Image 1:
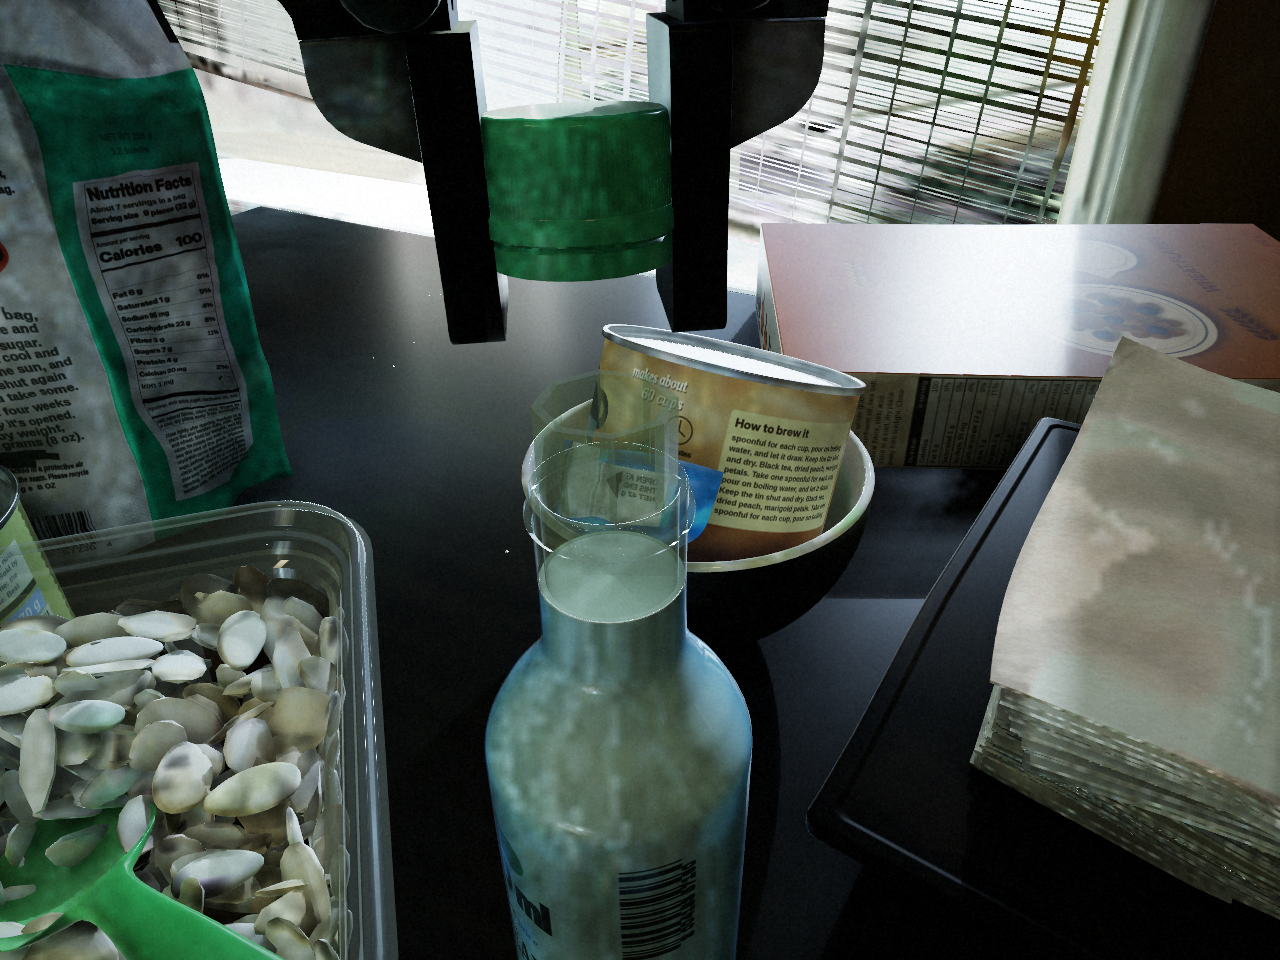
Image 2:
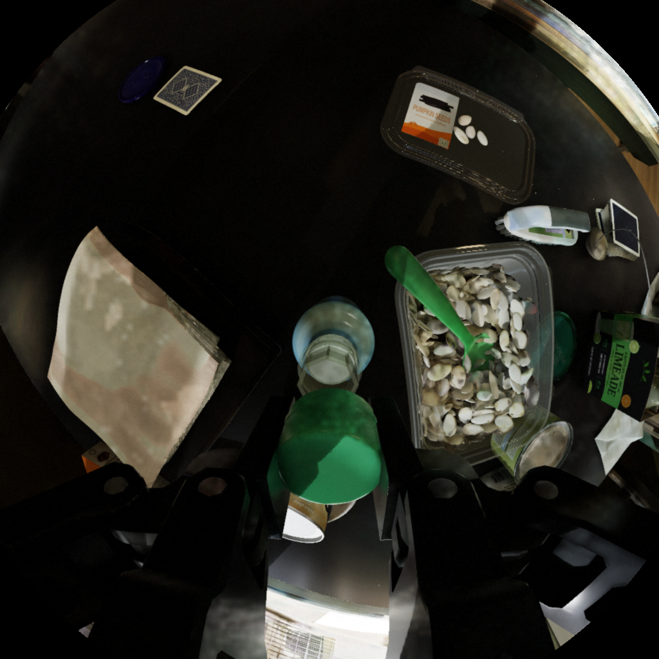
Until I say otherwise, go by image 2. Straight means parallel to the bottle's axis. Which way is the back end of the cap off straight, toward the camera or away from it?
Away from the camera, by 6°.
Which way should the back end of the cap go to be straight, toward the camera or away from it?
Toward the camera, by 6°.
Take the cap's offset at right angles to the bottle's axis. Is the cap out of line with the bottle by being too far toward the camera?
No
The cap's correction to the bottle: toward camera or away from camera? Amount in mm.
Toward camera, 5 mm.
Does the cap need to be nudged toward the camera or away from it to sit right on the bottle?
Toward it
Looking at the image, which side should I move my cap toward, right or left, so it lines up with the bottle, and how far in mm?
Left, 2 mm
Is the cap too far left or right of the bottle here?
right
